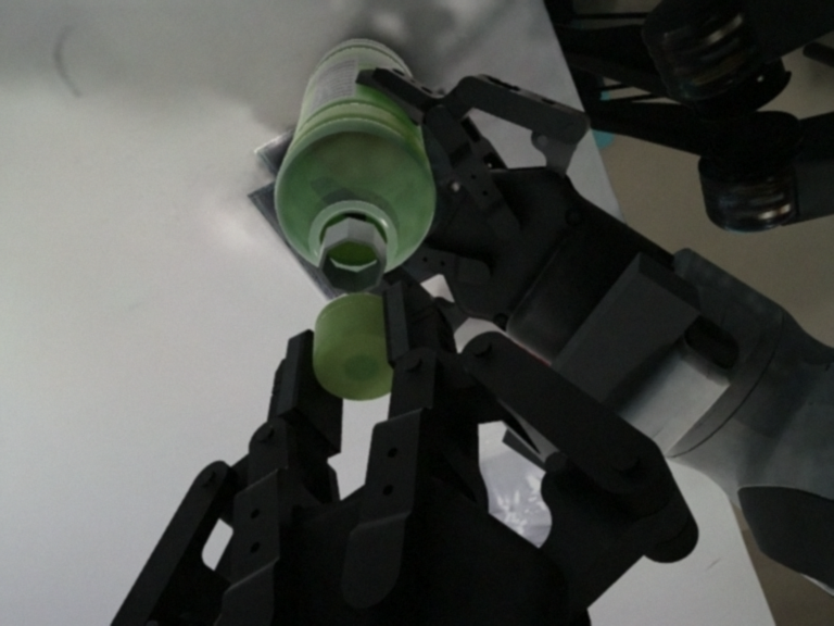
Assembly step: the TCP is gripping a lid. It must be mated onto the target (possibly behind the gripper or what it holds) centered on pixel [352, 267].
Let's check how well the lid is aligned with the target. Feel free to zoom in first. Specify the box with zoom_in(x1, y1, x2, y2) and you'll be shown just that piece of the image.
zoom_in(250, 210, 490, 450)
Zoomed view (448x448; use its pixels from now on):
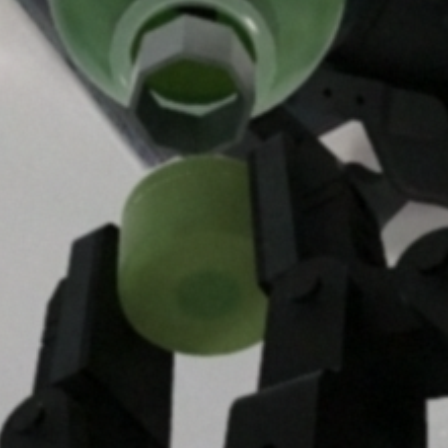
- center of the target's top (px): (191, 108)
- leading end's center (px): (207, 226)
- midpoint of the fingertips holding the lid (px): (210, 245)
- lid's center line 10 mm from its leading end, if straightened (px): (206, 262)
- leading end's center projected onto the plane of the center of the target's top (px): (209, 141)
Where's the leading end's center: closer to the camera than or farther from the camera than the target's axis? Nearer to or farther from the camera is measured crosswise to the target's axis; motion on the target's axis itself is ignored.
farther
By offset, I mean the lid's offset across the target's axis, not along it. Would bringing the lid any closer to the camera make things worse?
No
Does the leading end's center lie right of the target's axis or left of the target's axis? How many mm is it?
3.8 mm right
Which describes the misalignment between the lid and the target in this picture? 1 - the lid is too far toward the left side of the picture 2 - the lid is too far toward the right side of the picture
2
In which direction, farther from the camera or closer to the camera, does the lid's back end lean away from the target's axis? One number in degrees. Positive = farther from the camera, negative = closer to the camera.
1
